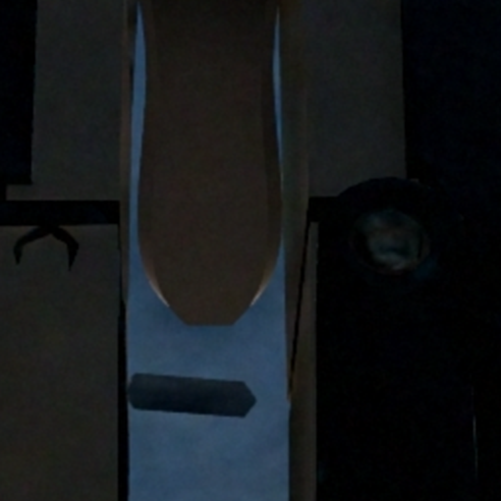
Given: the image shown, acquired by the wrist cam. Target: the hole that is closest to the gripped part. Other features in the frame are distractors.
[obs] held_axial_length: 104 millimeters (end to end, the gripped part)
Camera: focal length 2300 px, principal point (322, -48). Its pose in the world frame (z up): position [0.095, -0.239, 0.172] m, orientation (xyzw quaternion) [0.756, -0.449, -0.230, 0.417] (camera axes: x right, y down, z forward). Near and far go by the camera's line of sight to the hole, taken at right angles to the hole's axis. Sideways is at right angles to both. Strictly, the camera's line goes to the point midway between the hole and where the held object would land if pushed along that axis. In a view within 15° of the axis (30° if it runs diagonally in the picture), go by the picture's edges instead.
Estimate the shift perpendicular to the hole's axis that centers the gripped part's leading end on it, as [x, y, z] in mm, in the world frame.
[0.8, -3.1, -2.3]

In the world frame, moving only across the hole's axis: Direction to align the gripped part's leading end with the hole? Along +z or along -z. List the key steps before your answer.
Move right ≈ 1.9 mm, along [0.23, -0.87, 0.44]
Move to the far side ≈ 3.4 mm, along [0.11, -0.42, -0.90]
z: 1.9 × 0.44 + 3.4 × -0.9 = -2.2 mm
Final answer: -z

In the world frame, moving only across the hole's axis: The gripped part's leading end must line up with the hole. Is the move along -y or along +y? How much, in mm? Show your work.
Move right ≈ 1.9 mm, along [0.23, -0.87, 0.44]
Move to the far side ≈ 3.4 mm, along [0.11, -0.42, -0.90]
y: 1.9 × -0.87 + 3.4 × -0.42 = -3.1 mm
Final answer: -y, 3.1 mm

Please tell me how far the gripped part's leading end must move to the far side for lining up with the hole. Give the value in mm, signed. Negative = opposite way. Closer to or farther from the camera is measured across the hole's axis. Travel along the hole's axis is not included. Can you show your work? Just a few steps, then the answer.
Leading end at (209, 314), hole at (189, 395)
Gap along the axis ≈ 24.0 mm
Pushed straight in, it lands at (157, 414)
Its miss has a component of 32.6 px to the near side
Scale that way ≈ 9.45 px/mm
Offset = 32.6 / 9.45 = 3.4 mm
Final answer: 3.4

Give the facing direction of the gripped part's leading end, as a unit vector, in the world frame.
[-0.89, -0.45, 0.06]

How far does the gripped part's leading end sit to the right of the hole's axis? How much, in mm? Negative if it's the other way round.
-1.9
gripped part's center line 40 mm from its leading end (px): (211, 64)
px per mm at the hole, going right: 10.1
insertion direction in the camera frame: [-0.25, 0.53, 0.81]
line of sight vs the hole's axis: 25°
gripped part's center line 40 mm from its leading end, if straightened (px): (322, 98)
